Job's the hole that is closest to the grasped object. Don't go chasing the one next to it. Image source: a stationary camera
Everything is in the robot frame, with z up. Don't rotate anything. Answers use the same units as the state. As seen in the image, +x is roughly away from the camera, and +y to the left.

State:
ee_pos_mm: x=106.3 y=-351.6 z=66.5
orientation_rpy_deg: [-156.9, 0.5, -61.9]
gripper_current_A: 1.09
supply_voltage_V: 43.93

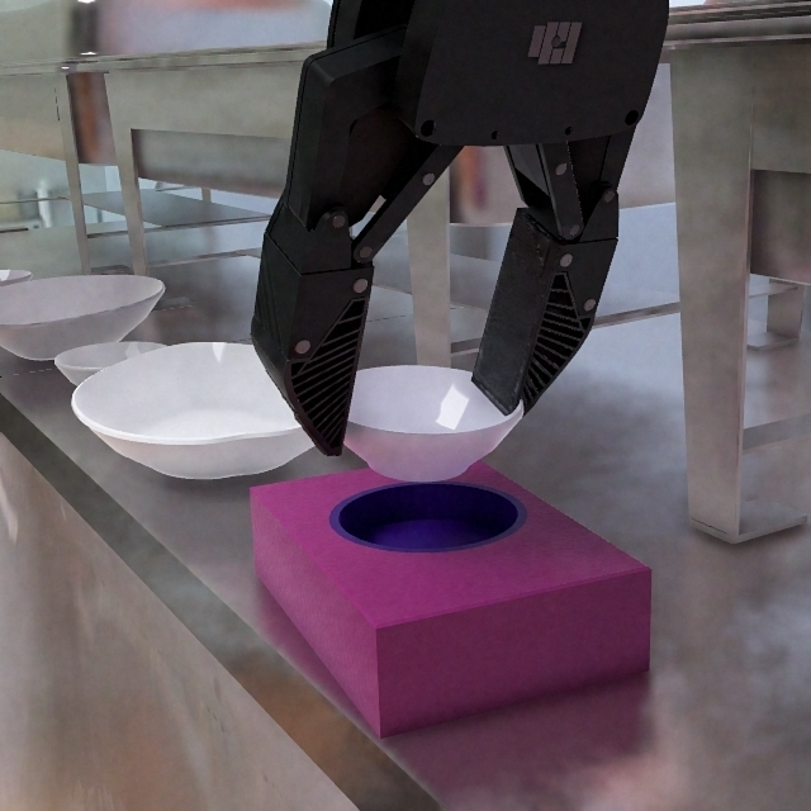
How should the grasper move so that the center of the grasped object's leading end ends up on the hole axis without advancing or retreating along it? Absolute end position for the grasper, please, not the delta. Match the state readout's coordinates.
x=104.9 y=-354.5 z=66.5
